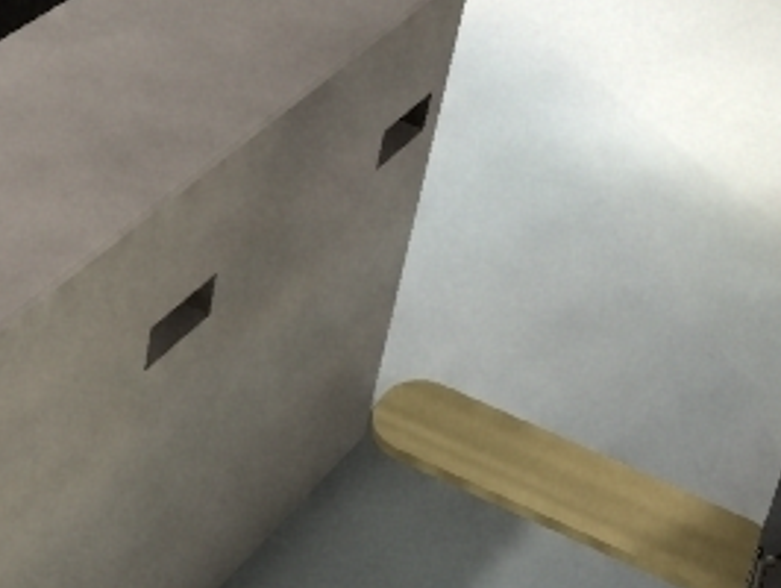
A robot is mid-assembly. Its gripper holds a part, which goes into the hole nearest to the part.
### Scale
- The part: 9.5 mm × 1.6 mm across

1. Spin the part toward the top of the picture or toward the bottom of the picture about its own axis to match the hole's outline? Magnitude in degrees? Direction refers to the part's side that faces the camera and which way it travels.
14° up
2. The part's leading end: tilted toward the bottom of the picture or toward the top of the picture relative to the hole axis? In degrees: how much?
0°
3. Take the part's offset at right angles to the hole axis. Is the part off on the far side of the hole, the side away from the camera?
Yes
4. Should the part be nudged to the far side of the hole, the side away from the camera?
No
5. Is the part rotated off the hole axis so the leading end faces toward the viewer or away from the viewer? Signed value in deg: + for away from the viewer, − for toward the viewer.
1
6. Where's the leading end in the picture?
(379, 403)
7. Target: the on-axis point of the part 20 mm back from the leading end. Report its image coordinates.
(564, 486)
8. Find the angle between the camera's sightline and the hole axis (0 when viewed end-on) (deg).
69
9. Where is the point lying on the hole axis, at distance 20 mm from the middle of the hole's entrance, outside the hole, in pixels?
(357, 401)
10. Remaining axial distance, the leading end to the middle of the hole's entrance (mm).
21.7 mm
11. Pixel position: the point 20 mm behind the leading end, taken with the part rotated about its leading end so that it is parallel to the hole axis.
(565, 487)
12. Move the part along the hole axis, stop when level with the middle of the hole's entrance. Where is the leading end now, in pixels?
(188, 317)
